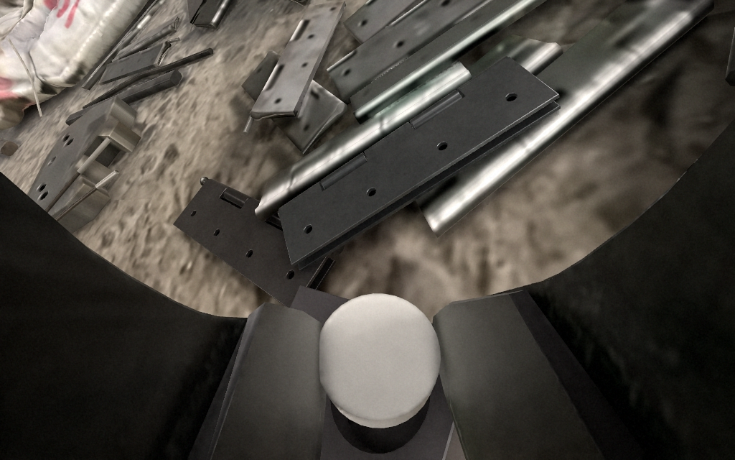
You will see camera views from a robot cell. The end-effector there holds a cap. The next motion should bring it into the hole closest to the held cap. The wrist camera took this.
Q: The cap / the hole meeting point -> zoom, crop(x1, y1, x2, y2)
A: crop(300, 220, 540, 460)
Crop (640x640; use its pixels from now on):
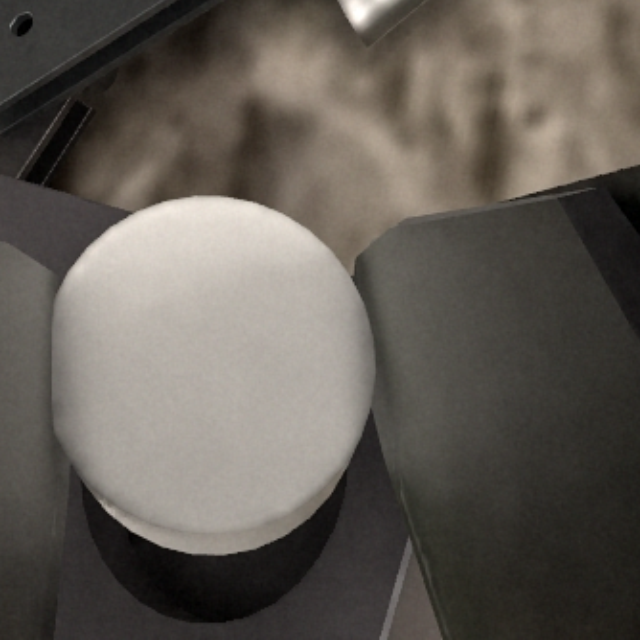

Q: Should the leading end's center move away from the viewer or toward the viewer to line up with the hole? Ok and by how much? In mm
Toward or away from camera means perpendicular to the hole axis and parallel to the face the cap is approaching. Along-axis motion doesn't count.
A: away, 4.3 mm

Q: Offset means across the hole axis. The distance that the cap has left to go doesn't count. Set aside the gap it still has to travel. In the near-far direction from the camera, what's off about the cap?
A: It's too near the camera.

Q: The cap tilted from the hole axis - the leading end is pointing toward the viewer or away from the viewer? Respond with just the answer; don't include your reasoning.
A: away

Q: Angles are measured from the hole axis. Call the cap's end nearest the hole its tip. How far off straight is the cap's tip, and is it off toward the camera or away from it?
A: 22°, away from the camera

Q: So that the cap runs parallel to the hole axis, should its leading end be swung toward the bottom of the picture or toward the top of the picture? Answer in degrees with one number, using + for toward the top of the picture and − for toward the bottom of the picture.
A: 11

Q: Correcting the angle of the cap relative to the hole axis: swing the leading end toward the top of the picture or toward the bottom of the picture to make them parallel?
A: up
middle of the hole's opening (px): [207, 453]
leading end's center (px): [210, 390]
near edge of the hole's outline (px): [339, 513]
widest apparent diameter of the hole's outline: 319 px
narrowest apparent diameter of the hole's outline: 265 px
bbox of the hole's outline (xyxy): [81, 306, 348, 623]
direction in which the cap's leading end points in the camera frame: [0.04, 0.55, 0.83]
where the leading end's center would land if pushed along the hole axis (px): [259, 414]
